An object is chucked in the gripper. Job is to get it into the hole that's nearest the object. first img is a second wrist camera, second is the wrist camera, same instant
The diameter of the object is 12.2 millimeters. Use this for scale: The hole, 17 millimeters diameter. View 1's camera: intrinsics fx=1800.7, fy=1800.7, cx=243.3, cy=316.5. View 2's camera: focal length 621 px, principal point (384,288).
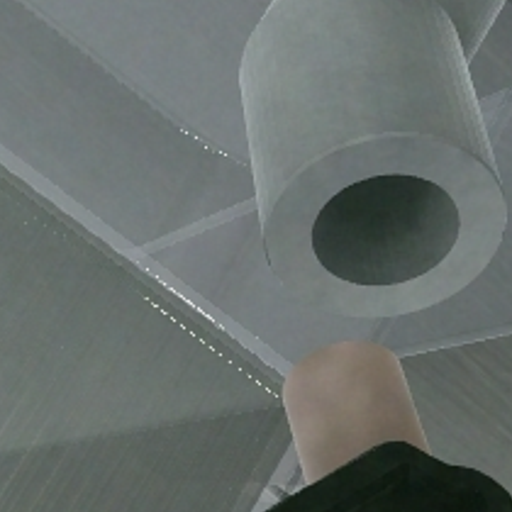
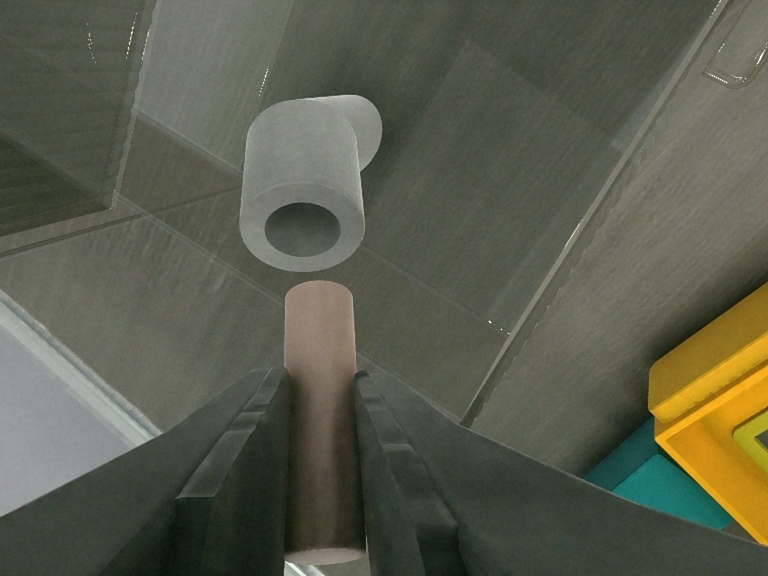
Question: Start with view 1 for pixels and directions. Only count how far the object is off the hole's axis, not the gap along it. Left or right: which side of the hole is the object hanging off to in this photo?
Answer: left
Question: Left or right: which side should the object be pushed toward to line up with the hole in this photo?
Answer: right
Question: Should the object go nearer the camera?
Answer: No
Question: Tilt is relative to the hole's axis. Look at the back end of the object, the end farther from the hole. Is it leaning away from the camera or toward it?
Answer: Away
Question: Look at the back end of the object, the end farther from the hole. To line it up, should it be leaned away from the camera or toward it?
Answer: Toward it
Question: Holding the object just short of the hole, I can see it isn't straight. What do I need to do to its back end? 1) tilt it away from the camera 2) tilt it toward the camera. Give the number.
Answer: 2
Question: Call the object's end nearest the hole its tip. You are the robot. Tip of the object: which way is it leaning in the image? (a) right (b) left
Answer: b
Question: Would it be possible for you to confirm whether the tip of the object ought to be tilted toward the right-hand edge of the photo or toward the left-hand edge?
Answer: It ought to be tilted toward the right-hand edge.
